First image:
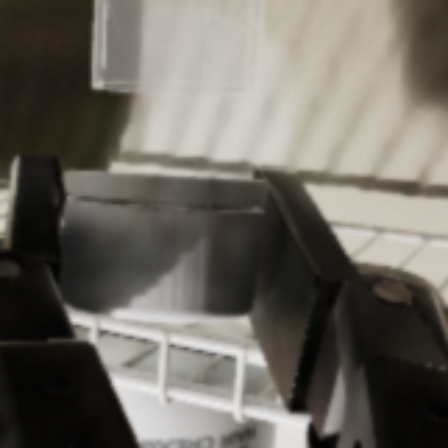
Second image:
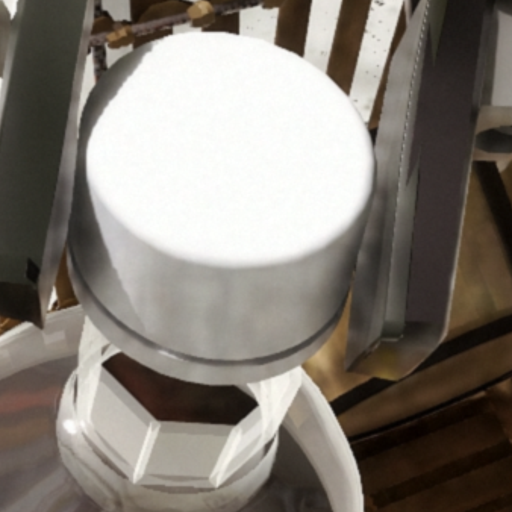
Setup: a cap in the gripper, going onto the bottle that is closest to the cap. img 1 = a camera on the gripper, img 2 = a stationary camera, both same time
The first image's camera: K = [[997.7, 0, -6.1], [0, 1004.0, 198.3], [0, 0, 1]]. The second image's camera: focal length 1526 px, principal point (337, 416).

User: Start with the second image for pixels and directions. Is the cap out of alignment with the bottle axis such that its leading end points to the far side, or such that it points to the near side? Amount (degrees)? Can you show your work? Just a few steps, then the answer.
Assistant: If it were straight, the cap would be seen about 30° from end-on
It's seen about 38° from end-on
Its tail end leans 38 - 30 = 8° to the far side, so its leading end points to the near side
Answer: 8° to the near side

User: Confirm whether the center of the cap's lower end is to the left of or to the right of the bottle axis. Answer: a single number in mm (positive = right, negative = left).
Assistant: -1.5

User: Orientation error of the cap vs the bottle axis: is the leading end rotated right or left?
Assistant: right

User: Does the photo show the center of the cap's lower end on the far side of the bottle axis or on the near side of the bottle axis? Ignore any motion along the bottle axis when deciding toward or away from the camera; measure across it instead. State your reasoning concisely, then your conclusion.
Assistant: The second image: leading end at (208, 264), bottle at (197, 337)
The first image: leading end at (164, 175), bottle at (174, 88)
Let g be the gap along the axis, d the offset away from the second image's camera, and s the offset to the right in the second image
s ≈ -1.5 mm
In the second image it looks 8.0 mm out along the axis: 0.46 g + 0.89 d + 0.01 s = 8.0
In the first image it looks 13.3 mm out along the axis: 1.0 g + 0.07 d - 0.02 s = 13.3
Solving: g = 13.1 mm, d = 2.2 mm
Answer: far side
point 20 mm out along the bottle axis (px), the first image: (167, 216)
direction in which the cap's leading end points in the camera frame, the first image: [0.05, -1.00, -0.04]
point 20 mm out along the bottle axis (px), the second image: (226, 254)
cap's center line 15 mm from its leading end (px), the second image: (230, 174)
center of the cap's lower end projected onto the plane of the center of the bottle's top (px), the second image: (190, 317)
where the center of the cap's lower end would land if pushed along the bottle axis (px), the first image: (169, 89)
